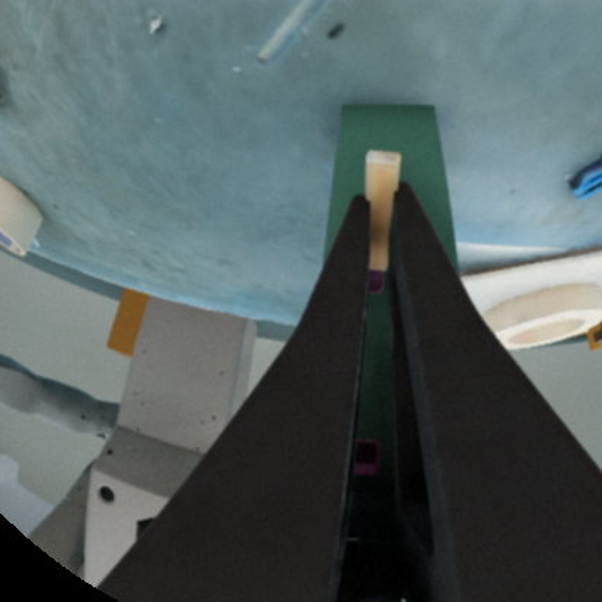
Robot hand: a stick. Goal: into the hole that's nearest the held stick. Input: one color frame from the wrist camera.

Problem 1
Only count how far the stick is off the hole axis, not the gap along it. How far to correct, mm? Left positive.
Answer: 4.2 mm

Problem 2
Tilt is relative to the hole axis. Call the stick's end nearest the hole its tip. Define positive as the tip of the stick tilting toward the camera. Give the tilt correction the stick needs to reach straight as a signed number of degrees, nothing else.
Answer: 2
